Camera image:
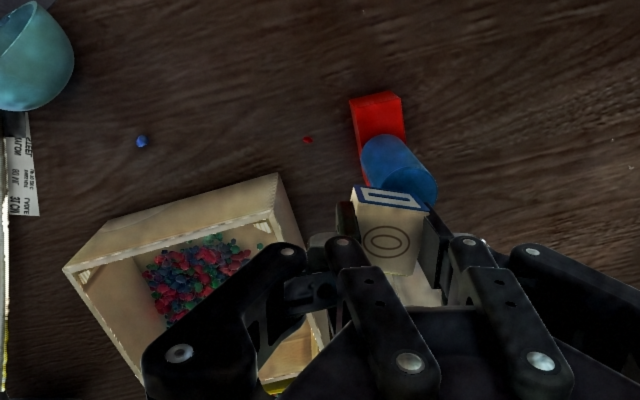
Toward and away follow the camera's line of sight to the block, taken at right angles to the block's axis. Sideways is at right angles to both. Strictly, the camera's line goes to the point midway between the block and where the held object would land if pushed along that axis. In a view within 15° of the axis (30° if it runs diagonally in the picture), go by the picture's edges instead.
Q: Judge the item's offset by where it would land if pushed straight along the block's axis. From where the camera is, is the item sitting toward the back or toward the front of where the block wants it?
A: back
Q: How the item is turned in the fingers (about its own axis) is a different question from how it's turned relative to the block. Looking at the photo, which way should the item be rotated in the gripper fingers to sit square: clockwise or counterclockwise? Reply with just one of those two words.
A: counterclockwise
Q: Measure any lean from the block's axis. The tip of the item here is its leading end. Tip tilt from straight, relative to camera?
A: 7° away from the camera.
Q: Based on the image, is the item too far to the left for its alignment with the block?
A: Yes
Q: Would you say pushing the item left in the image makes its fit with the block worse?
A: Yes
